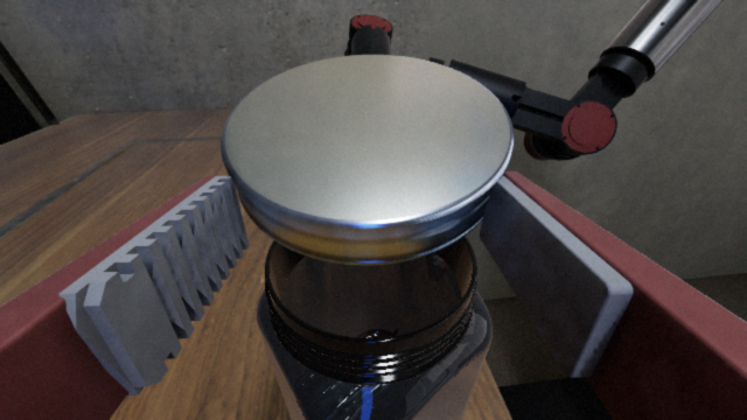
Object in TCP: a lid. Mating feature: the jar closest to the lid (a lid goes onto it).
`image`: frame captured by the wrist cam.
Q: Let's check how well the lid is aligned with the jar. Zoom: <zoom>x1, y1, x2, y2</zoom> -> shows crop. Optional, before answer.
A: <zoom>180, 0, 600, 420</zoom>
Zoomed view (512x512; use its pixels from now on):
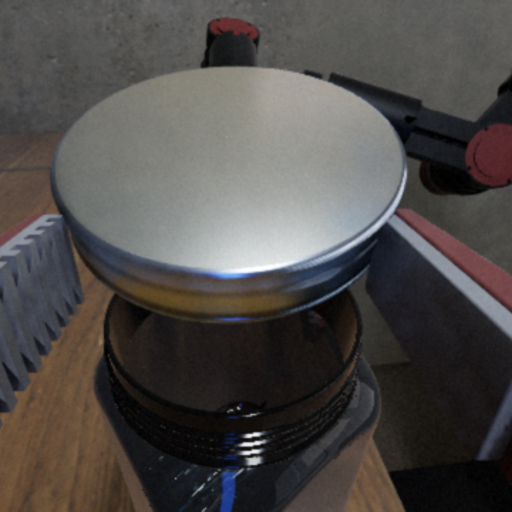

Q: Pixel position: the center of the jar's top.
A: (232, 302)

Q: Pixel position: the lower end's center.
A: (232, 190)

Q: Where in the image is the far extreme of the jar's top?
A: (232, 238)

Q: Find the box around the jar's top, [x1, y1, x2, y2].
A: [102, 238, 361, 417]

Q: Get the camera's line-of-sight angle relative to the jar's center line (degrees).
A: 49 degrees

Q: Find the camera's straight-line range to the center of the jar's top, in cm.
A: 11.0 cm

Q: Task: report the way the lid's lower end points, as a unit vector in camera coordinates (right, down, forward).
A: [0.02, 0.64, 0.77]

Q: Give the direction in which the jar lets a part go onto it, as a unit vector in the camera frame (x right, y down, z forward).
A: [0.00, 0.83, 0.55]

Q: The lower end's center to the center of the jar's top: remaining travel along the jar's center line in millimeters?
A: 33.5 mm

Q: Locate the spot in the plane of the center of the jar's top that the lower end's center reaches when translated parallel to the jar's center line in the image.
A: (233, 286)

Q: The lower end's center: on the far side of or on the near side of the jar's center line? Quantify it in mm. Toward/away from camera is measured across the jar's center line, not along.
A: Far side, 7.5 mm

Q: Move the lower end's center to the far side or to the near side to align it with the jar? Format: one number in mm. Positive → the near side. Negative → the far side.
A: 7.5

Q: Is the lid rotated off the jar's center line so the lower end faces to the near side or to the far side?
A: Far side

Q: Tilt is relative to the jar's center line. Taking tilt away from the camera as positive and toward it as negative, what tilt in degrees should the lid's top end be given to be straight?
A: +17°

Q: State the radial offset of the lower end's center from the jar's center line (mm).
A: 7.5 mm
